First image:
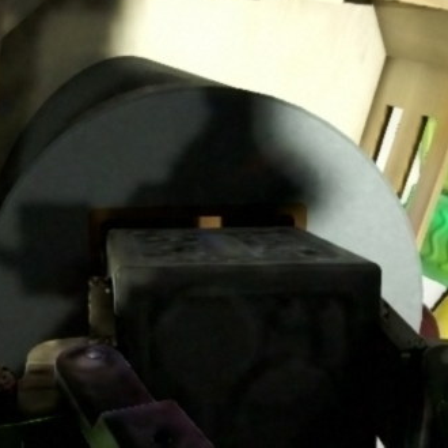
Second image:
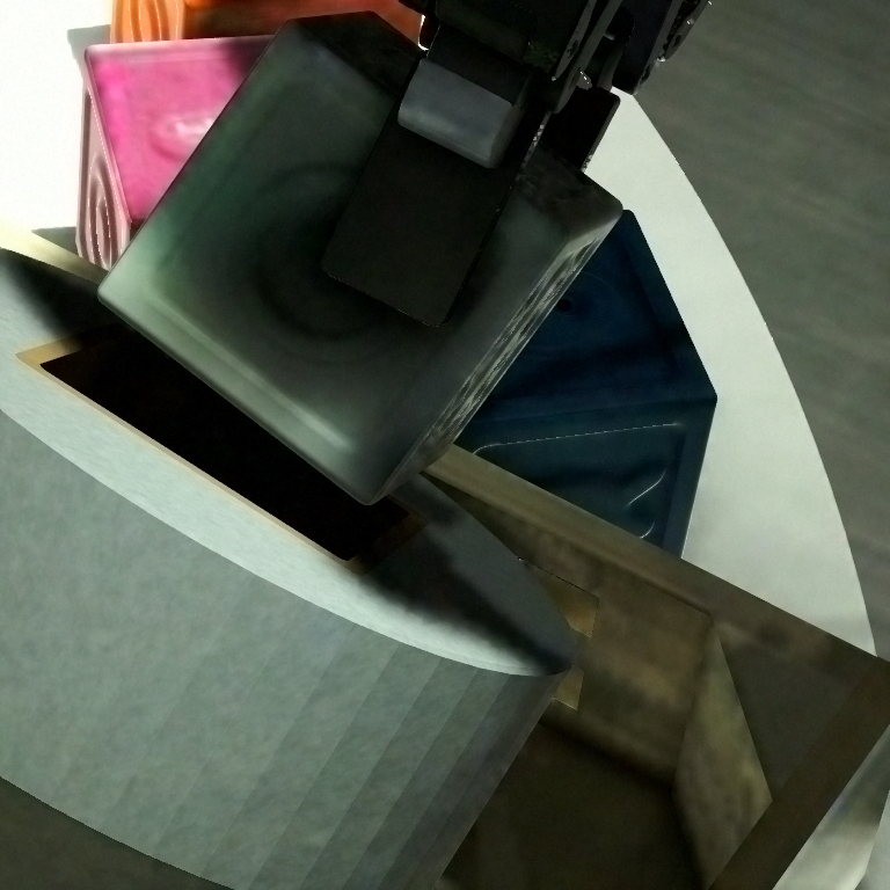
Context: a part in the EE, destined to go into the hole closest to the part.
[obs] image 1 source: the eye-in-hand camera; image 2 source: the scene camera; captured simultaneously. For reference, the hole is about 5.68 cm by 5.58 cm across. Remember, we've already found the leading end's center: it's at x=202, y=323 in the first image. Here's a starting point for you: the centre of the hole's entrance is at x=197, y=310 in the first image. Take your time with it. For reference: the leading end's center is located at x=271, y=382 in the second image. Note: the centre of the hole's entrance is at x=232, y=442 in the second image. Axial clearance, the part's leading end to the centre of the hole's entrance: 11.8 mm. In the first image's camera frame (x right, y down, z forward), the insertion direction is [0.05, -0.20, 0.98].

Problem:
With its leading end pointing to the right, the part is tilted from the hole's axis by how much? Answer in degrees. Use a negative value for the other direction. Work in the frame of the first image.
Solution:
-3.9
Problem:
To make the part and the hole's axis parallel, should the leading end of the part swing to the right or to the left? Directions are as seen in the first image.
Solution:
right
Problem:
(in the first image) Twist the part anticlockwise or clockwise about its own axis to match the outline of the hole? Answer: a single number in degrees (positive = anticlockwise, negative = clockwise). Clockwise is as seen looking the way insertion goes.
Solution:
+1.1
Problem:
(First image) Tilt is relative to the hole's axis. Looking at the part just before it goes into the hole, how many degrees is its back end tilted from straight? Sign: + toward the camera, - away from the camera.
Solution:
+4.1°
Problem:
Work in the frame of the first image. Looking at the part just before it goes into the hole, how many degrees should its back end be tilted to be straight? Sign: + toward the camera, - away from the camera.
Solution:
-4.1°
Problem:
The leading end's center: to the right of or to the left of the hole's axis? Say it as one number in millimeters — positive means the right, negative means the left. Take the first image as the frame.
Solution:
+0.4
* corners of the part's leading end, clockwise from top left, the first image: x=106, y=228, x=300, y=225, x=296, y=415, x=108, y=418
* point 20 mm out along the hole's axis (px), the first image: x=205, y=337
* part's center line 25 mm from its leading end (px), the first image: x=220, y=352
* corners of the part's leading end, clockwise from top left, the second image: x=89, y=297, x=185, y=265, x=440, y=461, x=367, y=512
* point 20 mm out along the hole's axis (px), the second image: x=294, y=337
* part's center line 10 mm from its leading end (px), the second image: x=307, y=333
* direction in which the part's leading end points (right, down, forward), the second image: [-0.58, 0.78, 0.24]
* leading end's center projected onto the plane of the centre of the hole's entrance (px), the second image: x=234, y=444
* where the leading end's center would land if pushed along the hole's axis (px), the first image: x=197, y=308
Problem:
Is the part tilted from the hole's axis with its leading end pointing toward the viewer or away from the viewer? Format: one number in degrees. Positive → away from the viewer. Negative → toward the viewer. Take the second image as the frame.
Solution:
+3.2
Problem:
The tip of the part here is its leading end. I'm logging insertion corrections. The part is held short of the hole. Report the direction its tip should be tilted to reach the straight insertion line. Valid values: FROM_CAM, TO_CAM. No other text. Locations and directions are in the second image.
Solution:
TO_CAM
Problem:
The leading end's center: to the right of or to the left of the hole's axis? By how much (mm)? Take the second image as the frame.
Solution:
0.6 mm right
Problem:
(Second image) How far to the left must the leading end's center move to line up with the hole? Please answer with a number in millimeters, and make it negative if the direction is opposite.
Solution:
+0.6
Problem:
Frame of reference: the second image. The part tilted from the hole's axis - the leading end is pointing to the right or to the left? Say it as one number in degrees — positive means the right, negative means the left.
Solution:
-4.7
